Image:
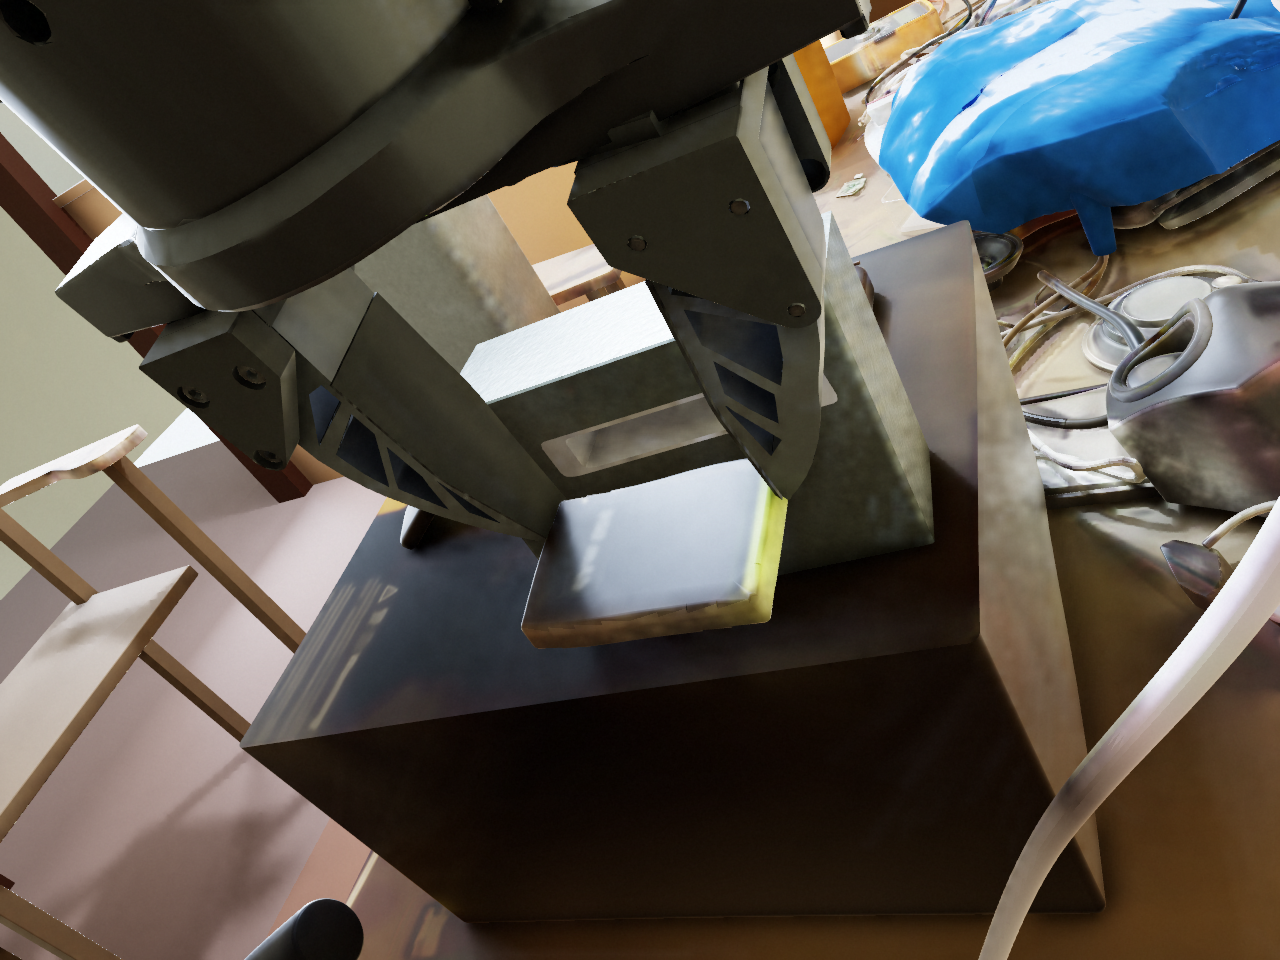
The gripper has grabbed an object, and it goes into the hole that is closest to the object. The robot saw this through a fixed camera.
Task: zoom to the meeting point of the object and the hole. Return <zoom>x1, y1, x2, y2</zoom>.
<zoom>460, 310, 880, 730</zoom>
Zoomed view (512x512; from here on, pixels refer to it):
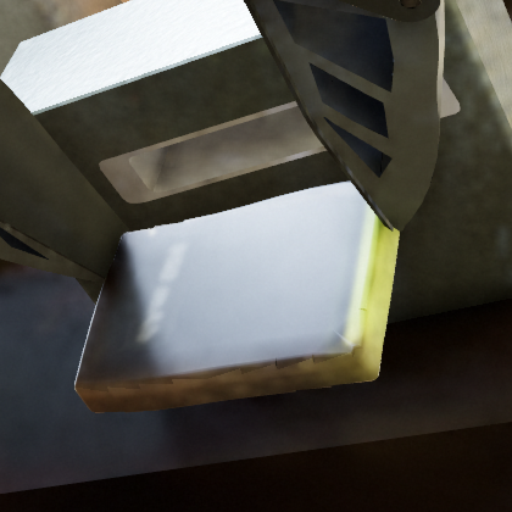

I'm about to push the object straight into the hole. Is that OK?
Not yet. Tilt the object's tail end 5 deg to the left and 7 deg nearer to the camera, pivoting on its leading end. Then guide it straight in.
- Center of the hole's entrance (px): (268, 138)
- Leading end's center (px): (250, 211)
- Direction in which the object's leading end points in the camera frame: [0.13, -0.75, 0.64]
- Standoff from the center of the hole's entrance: 22.0 mm
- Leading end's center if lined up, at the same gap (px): (249, 211)
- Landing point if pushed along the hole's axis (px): (269, 139)
